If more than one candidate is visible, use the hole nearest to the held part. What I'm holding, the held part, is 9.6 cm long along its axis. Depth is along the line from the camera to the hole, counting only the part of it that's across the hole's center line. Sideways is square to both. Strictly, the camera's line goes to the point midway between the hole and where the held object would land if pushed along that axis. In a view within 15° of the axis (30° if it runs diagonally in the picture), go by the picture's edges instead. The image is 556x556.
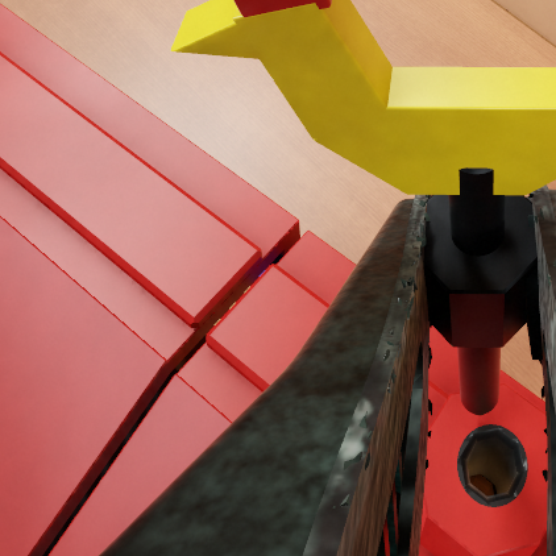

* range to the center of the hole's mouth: 14.1 cm
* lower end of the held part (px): [479, 407]
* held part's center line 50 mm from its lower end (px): [477, 248]
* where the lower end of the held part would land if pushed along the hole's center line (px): [477, 413]
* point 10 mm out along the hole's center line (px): [501, 444]

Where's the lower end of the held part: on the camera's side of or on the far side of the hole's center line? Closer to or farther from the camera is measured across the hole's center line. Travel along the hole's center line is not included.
far side

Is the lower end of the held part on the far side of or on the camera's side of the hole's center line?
far side
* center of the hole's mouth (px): [492, 464]

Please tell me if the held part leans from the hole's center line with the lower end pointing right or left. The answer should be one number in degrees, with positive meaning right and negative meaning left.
7

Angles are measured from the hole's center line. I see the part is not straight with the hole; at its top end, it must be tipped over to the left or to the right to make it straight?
It must be tipped to the right.
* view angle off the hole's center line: 16°
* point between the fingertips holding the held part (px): [477, 239]
